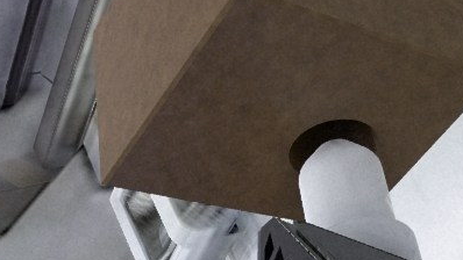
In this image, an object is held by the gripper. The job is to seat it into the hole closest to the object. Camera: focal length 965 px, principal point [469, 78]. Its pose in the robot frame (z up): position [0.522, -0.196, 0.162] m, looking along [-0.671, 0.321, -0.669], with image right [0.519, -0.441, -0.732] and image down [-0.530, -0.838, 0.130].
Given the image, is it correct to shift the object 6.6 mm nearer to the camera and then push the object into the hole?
No. That move goes the wrong way. Shift the object 6.6 mm further from the camera. Then slide it straight in.
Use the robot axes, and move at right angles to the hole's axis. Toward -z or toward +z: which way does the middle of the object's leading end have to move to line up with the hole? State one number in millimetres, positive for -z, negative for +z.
2.9
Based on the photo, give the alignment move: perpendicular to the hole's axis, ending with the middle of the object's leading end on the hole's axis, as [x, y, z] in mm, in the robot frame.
[-5.5, -2.2, -2.9]
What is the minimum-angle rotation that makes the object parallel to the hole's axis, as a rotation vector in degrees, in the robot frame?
[2, 0, 0]
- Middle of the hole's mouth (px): [334, 149]
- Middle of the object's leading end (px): [335, 150]
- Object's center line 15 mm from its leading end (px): [350, 220]
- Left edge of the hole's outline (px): [289, 161]
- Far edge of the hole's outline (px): [341, 175]
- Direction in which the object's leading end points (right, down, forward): [-0.26, -0.70, 0.66]
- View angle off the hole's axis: 51 deg
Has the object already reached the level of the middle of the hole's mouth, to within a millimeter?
No
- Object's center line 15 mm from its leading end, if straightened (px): [353, 220]
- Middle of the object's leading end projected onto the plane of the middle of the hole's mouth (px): [328, 126]
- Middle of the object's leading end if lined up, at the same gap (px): [340, 173]
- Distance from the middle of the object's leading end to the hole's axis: 6.6 mm
